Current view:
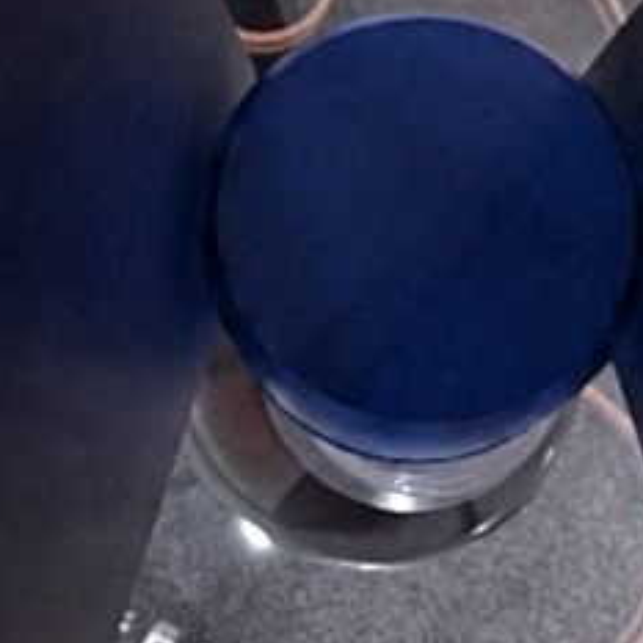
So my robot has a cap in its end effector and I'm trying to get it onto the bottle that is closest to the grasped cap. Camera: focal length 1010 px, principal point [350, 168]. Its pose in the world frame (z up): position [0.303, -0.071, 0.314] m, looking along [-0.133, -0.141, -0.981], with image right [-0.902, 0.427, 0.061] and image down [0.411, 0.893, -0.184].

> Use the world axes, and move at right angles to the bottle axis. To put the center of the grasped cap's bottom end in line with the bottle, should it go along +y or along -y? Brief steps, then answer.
Move right ≈ 3.1 mm, along [-0.90, 0.43, 0.00]
Move toward the bottom of the picture ≈ 6.2 mm, along [0.43, 0.90, 0.00]
y: 3.1 × 0.43 + 6.2 × 0.9 = 6.9 mm
Answer: +y
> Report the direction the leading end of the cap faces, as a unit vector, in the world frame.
[-0.01, 0.14, -0.99]
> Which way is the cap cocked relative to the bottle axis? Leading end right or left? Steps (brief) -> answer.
Leading end at [411, 270]
10 mm back along its center line: [418, 241]
If it were straight, that would be at [428, 258]
The difference has a component of 10.0 px left
At about 13.61 px/mm, that's 10.0 / 13.61 = 0.7 mm
Its tail end leans asin(0.7 / 10) = 4° that way, so its leading end points right
Answer: Right
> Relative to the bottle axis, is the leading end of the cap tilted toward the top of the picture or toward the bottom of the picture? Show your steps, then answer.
Leading end at [411, 270]
10 mm back along its center line: [418, 241]
If it were straight, that would be at [428, 258]
The difference has a component of 17.0 px toward the top of the picture
At about 13.67 px/mm, that's 17.0 / 13.67 = 1.2 mm
Its tail end leans asin(1.2 / 10) = 7° that way, so its leading end points toward the bottom of the picture
Answer: Down
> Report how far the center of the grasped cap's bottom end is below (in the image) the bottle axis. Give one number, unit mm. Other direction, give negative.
-6.2
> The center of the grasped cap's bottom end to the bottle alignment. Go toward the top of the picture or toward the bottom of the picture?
Down
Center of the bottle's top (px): [435, 347]
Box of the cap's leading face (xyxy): [225, 96, 599, 464]
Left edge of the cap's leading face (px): [224, 272]
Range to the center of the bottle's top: 9.3 cm
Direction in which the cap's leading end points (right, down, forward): [0.01, 0.31, 0.95]
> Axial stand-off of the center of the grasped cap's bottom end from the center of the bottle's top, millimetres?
Unclear from nearly end-on: about 6 to 17 mm. A look from the side would help.
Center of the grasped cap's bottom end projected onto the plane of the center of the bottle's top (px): [400, 278]
